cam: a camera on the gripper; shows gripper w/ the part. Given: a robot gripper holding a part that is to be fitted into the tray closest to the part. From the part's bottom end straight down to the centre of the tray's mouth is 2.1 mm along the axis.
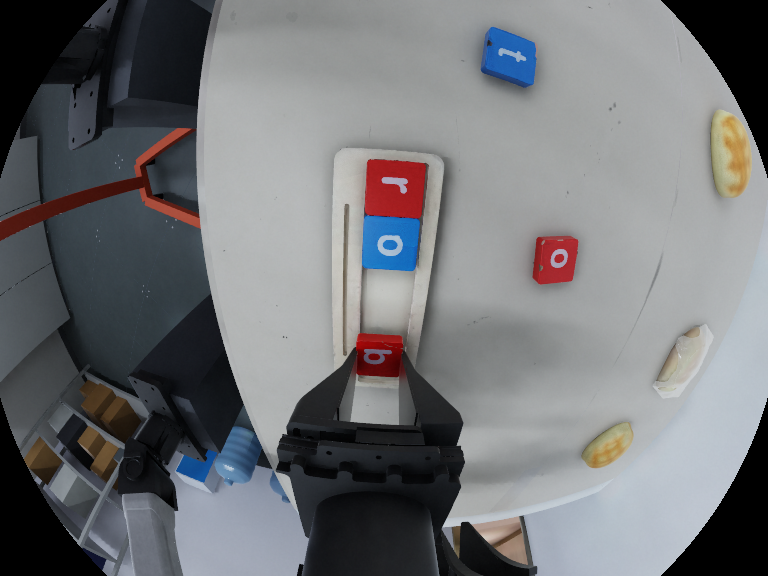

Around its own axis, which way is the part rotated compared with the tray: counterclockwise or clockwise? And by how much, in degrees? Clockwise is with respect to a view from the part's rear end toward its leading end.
counterclockwise, 0.6°
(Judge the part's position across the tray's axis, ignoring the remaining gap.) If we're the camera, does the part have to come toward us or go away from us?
toward us
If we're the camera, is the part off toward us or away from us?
away from us
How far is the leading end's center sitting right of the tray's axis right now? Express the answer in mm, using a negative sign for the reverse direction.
-3
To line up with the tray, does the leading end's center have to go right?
yes
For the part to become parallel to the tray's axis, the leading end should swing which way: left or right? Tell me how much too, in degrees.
right, 0.3°
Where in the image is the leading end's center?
[379, 352]
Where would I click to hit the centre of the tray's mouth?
[383, 331]
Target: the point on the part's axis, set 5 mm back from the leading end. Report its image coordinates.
[378, 356]
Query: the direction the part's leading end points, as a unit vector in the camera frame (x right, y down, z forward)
[0.01, -0.43, 0.91]
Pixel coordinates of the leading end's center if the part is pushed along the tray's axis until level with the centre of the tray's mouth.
[379, 350]
